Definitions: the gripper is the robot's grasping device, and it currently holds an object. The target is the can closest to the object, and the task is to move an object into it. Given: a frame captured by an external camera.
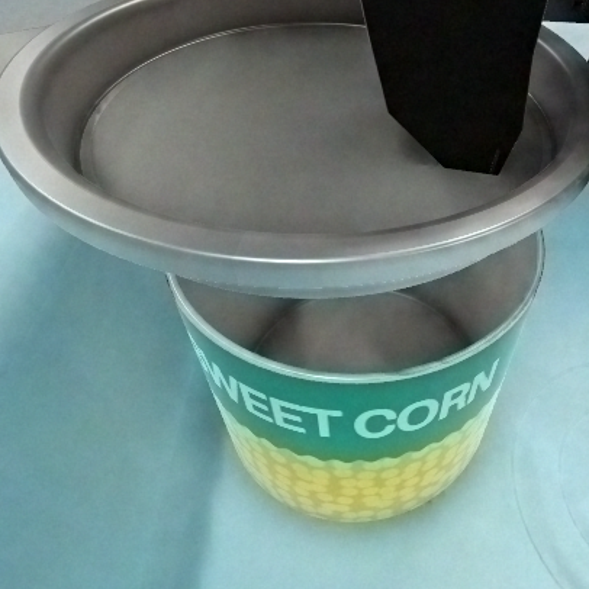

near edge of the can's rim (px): (371, 373)
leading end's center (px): (333, 128)
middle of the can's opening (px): (364, 218)

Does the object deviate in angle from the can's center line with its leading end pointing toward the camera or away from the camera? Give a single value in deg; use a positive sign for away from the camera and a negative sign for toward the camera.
0.5

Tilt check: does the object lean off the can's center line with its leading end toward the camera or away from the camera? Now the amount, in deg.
away, 0.5 degrees

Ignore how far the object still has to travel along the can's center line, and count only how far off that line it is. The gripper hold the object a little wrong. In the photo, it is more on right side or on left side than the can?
Left side
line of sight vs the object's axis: 57.9 degrees
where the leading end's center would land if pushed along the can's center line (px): (339, 249)

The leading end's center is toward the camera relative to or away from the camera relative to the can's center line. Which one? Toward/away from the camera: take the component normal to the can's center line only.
toward
